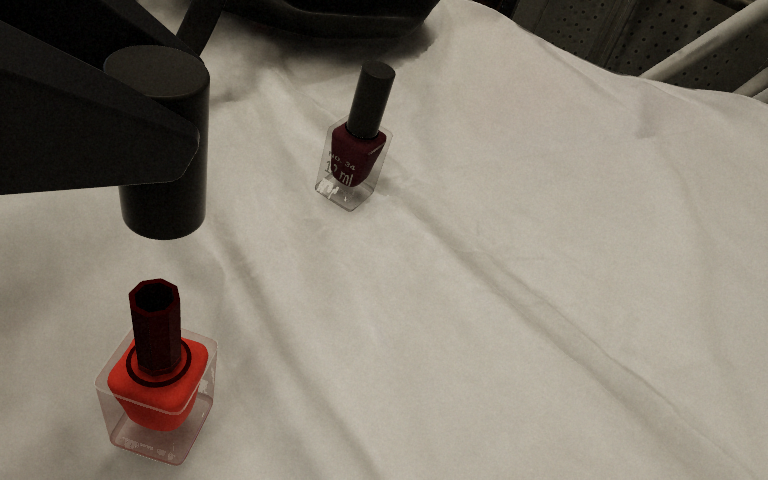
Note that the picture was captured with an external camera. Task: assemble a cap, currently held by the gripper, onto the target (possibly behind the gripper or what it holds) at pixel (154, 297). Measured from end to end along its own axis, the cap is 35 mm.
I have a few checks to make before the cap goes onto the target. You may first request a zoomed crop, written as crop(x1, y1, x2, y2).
crop(0, 0, 460, 460)
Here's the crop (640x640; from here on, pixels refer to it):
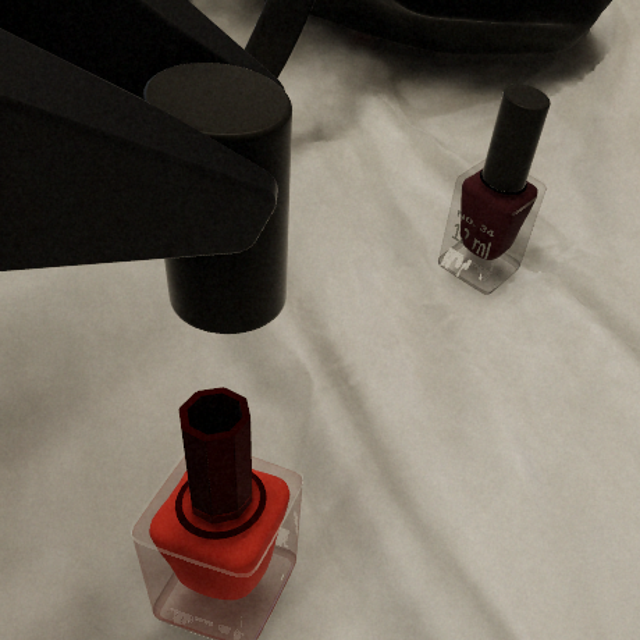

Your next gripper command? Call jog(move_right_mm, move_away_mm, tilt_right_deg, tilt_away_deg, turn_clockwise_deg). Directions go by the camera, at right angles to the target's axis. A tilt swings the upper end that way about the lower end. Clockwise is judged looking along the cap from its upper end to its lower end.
jog(-3.4, 2.0, 0, 0, 0)
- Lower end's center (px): [229, 295]
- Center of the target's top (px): [214, 413]
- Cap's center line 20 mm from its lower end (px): [224, 192]
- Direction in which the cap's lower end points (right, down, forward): [-0.26, 0.67, 0.70]
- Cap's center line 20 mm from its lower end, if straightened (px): [224, 191]
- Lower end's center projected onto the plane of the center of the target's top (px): [235, 420]
